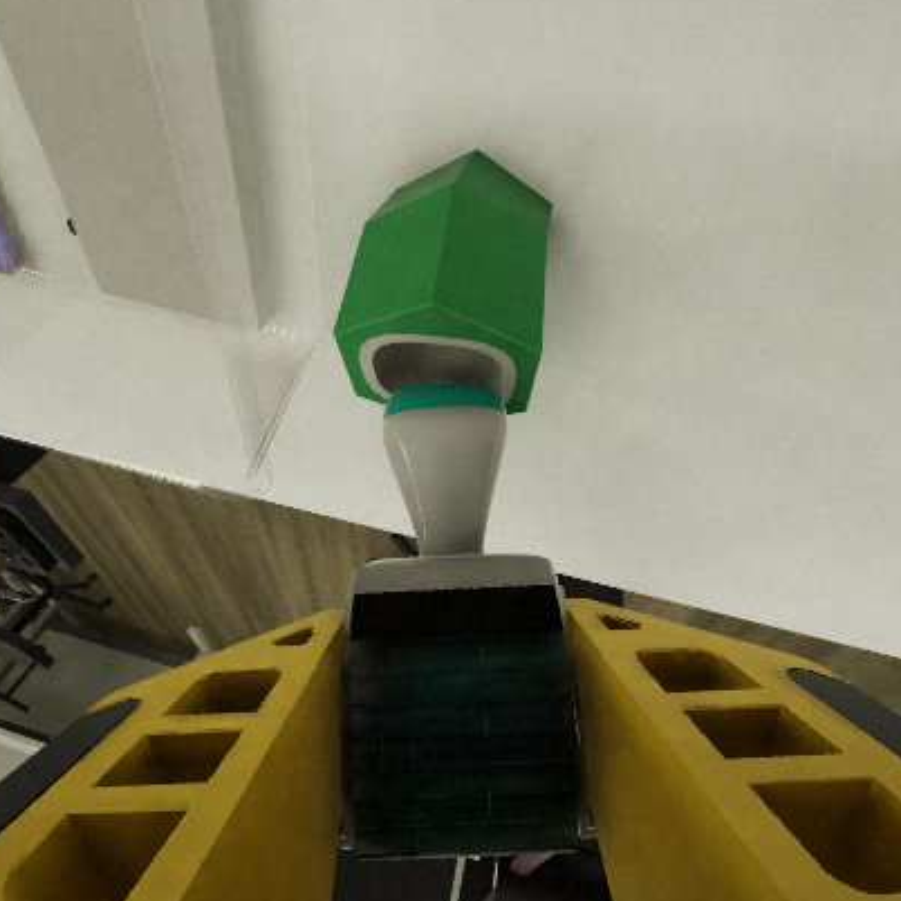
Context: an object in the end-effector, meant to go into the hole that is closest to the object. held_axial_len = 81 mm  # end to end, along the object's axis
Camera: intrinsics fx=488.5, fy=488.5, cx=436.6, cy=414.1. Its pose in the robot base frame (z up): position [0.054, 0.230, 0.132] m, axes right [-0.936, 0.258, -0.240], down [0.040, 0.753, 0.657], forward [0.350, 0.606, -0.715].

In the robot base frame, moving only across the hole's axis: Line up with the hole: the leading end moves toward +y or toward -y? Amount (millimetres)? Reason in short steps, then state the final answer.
Move to the right ≈ -2.1 mm, along [-0.92, 0.37, -0.14]
Move further from the camera ≈ -4.9 mm, along [0.40, 0.86, -0.32]
y: -2.1 × 0.37 + -4.9 × 0.86 = -5.0 mm
Answer: -y, 5.0 mm
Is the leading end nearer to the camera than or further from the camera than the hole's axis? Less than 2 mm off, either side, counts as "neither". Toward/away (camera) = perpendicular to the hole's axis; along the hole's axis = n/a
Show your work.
Leading end at (443, 398), hole at (437, 377)
Gap along the axis ≈ 2.2 mm
Pushed straight in, it lands at (444, 389)
Its miss has a component of 11.2 px further from the camera
Scale that way ≈ 2.27 px/mm
Offset = 11.2 / 2.27 = 4.9 mm
Answer: further
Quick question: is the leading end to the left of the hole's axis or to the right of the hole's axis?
right
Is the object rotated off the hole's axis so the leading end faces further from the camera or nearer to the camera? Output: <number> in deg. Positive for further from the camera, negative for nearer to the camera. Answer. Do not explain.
+2
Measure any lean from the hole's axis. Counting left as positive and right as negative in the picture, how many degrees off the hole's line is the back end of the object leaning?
-10°
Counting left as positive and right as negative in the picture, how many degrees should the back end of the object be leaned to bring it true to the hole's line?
10°
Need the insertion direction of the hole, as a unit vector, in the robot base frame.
[0.00, -0.35, -0.94]
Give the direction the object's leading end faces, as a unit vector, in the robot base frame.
[0.17, -0.38, -0.91]
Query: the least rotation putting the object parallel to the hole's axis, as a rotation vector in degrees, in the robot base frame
[3, 9, -3]
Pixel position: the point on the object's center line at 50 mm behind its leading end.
(455, 636)
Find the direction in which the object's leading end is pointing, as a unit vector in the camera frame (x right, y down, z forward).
[-0.04, -0.88, 0.48]
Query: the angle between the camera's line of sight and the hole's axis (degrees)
58 degrees
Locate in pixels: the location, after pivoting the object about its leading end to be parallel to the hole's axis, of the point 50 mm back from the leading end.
(408, 633)
